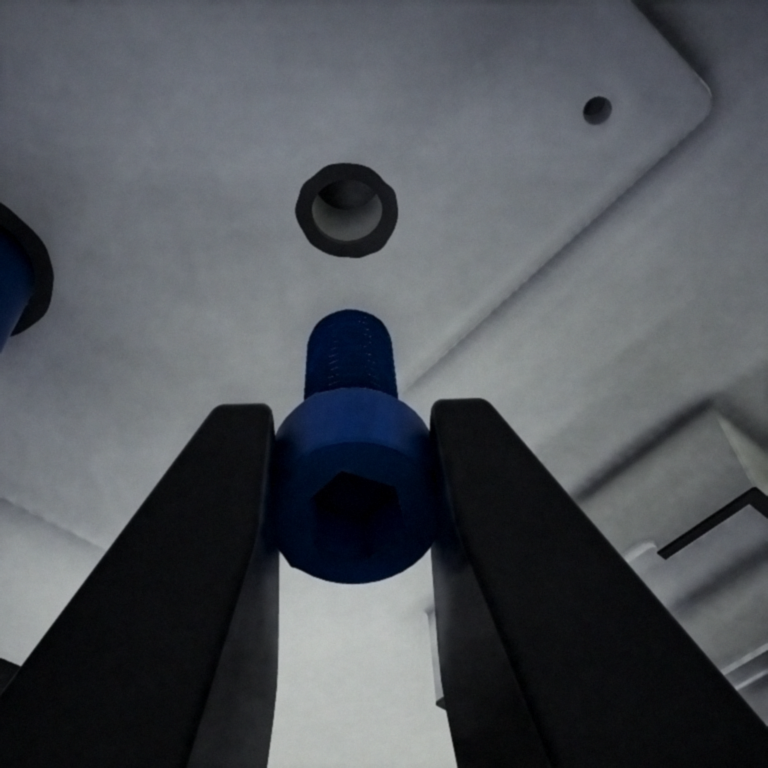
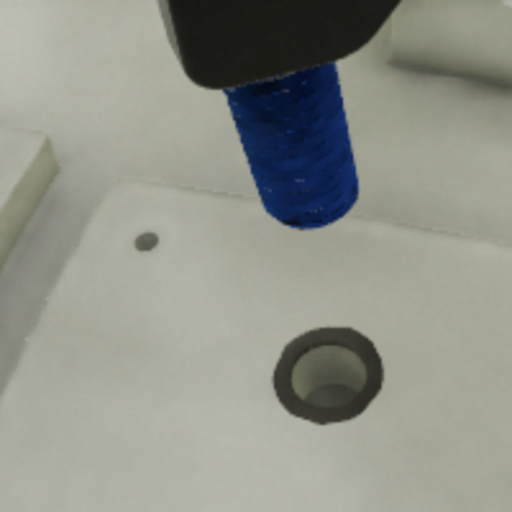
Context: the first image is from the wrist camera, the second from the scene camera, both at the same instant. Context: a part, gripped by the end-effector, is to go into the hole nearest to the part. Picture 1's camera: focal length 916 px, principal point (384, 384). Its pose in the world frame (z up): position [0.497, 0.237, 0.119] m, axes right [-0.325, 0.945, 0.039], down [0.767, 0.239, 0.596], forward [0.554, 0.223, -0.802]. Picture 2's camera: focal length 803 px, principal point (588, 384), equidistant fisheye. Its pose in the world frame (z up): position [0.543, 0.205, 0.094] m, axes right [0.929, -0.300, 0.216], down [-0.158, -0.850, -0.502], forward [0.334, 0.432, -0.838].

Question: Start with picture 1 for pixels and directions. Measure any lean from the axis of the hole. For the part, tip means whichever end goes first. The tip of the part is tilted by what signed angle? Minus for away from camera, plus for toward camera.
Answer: -8.1°

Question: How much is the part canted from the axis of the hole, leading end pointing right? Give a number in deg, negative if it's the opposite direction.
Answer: -0.4

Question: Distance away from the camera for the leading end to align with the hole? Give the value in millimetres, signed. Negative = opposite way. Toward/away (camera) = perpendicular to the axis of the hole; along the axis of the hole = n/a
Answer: 0.1

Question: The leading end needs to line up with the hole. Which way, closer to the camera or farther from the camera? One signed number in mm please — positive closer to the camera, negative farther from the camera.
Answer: -0.1
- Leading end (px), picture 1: (349, 344)
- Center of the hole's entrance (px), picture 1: (347, 212)
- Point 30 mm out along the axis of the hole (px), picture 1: (349, 348)
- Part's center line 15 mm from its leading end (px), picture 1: (352, 422)
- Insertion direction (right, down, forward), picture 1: [-0.04, -0.60, 0.80]
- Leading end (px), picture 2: (310, 192)
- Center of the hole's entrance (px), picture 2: (328, 373)
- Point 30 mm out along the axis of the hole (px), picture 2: (311, 187)
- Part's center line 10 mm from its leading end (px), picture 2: (288, 107)
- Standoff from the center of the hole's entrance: 29.5 mm
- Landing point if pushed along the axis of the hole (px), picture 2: (327, 373)
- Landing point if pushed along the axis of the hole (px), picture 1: (347, 212)

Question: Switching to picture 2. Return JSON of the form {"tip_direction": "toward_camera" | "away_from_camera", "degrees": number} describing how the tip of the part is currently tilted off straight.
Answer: {"tip_direction": "away_from_camera", "degrees": 2.6}
